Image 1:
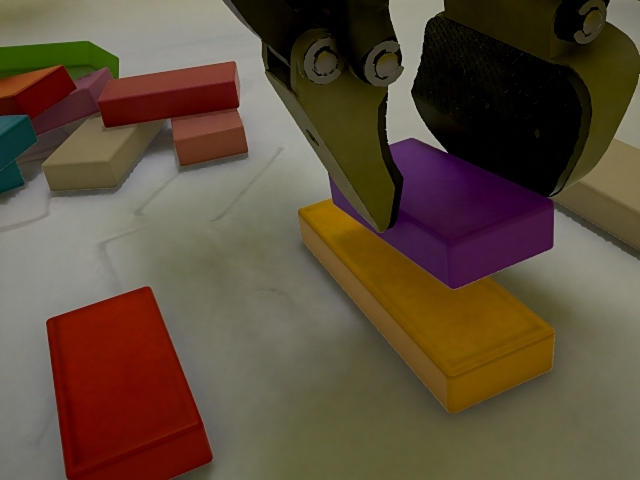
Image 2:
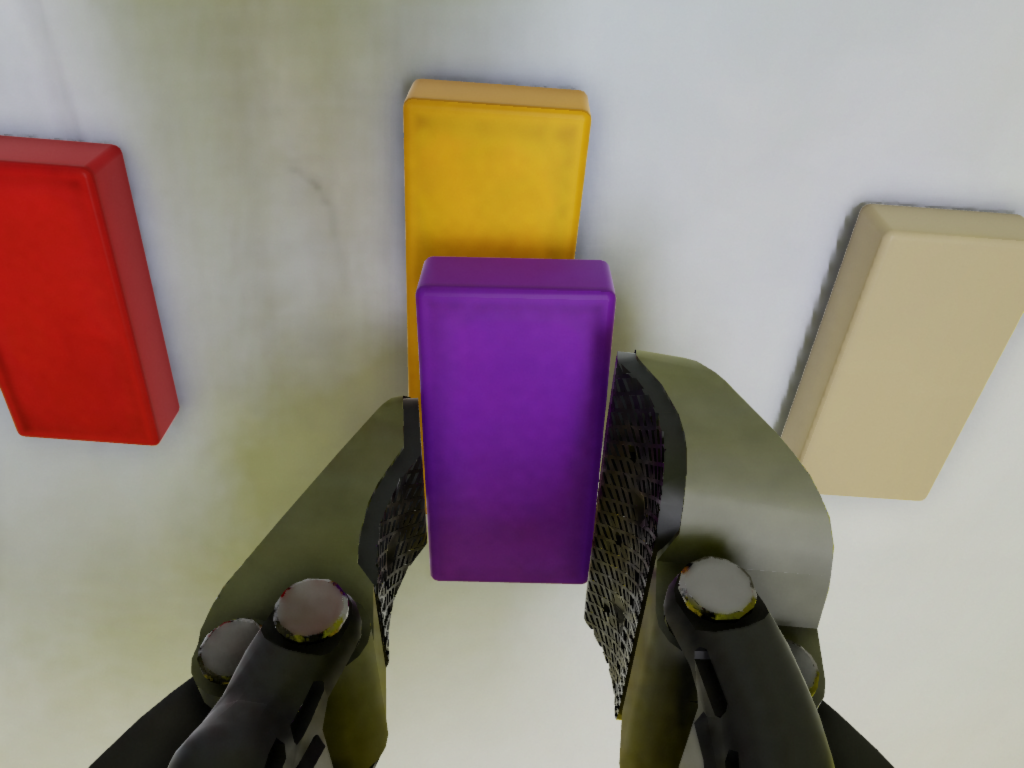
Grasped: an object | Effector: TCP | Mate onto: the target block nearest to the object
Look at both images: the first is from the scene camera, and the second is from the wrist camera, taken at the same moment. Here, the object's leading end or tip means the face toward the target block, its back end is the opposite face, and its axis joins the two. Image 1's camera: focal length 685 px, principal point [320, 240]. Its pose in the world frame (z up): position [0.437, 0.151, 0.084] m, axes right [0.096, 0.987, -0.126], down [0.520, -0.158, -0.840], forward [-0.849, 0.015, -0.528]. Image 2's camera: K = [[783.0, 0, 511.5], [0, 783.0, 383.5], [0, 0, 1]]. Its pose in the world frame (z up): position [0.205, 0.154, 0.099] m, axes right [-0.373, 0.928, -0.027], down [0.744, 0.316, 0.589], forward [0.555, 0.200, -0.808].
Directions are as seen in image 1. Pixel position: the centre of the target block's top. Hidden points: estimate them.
[404, 258]
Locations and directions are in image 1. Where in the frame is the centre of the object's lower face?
[431, 224]
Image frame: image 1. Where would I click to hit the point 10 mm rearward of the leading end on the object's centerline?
[428, 189]
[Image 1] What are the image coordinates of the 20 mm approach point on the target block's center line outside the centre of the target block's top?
[400, 195]
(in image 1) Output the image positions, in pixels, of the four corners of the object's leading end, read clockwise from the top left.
[331, 204], [416, 175], [556, 249], [452, 293]
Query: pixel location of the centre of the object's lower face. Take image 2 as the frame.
[513, 412]
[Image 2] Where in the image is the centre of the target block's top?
[485, 350]
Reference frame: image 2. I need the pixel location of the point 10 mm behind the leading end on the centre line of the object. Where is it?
[512, 446]
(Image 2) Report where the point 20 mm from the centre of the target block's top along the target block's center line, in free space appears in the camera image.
[478, 417]
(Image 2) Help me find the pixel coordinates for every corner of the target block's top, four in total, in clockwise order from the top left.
[399, 96], [594, 110], [543, 524], [408, 516]
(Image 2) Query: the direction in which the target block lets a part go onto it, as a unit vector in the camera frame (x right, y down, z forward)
[0.03, -0.59, 0.81]
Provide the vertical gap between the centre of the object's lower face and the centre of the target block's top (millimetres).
12 mm
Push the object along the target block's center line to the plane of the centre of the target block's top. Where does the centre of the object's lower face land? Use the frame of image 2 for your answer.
[514, 374]
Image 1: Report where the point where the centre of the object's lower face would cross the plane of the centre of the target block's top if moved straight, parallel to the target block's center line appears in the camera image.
[433, 260]
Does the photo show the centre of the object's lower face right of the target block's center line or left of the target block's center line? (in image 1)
right
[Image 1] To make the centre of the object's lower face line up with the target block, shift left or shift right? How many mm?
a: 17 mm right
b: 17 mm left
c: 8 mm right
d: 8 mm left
d
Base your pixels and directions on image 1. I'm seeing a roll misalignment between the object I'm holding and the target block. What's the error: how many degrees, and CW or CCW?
3° CCW
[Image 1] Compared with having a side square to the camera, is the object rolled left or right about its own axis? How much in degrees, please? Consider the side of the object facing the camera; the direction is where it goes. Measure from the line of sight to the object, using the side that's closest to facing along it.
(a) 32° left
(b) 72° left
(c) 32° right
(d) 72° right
c
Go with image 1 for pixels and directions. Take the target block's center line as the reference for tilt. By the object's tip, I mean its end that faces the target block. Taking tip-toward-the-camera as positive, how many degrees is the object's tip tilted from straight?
4 degrees
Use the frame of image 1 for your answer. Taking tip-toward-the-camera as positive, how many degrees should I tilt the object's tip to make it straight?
-4 degrees
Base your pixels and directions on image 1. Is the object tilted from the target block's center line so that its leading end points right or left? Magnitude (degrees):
right, 2°
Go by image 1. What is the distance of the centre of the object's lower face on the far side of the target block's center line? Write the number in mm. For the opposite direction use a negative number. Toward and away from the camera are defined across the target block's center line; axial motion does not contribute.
-2
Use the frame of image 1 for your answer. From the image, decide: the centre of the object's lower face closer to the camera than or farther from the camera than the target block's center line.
closer
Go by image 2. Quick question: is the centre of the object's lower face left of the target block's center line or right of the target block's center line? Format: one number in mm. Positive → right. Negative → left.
6
